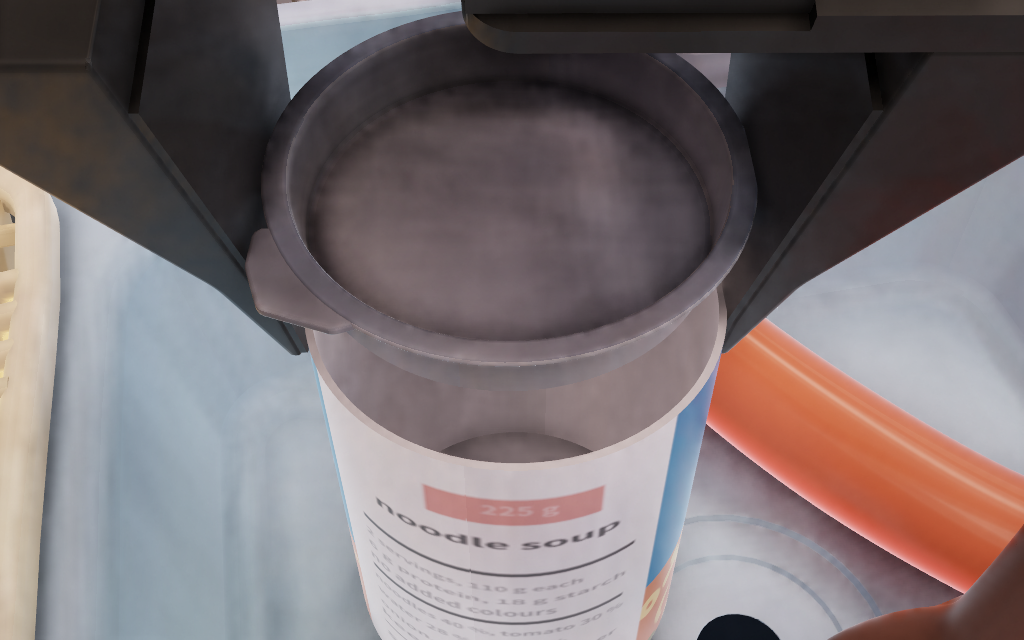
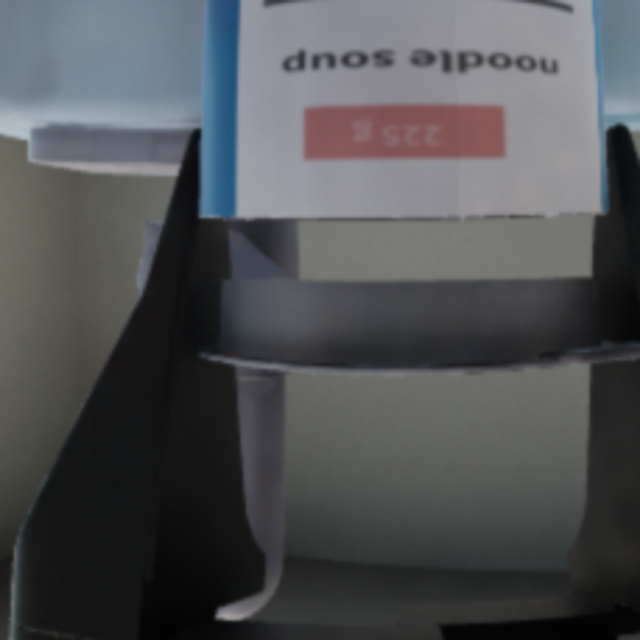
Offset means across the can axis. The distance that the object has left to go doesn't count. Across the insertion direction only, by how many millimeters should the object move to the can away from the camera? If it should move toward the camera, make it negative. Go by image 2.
-5.1 mm

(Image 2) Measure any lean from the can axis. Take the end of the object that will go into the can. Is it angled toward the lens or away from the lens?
Away from the lens

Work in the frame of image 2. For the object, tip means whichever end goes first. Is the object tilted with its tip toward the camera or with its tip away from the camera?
It's tilted 5° with its tip away from the camera.

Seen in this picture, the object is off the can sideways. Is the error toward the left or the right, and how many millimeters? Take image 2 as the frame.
Toward the right, 0.8 mm

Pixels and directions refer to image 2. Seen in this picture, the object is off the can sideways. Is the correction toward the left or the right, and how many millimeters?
Toward the left, 0.8 mm

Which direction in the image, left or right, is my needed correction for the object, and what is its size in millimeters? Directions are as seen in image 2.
Left, 0.8 mm
